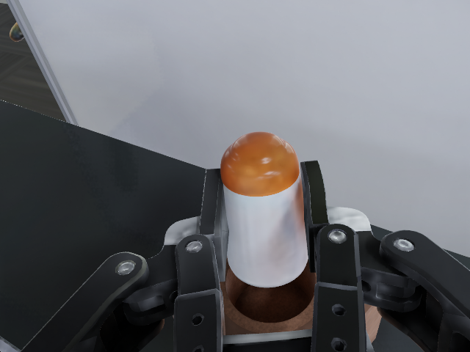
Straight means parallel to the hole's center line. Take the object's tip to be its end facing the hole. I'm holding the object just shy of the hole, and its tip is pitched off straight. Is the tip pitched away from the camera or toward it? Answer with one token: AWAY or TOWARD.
TOWARD
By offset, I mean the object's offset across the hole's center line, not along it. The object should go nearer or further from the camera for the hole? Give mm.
Nearer, 7.4 mm.
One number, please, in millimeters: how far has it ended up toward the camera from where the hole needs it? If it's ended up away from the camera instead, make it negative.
-7.4 mm
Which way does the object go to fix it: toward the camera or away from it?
Toward the camera, 7.4 mm.
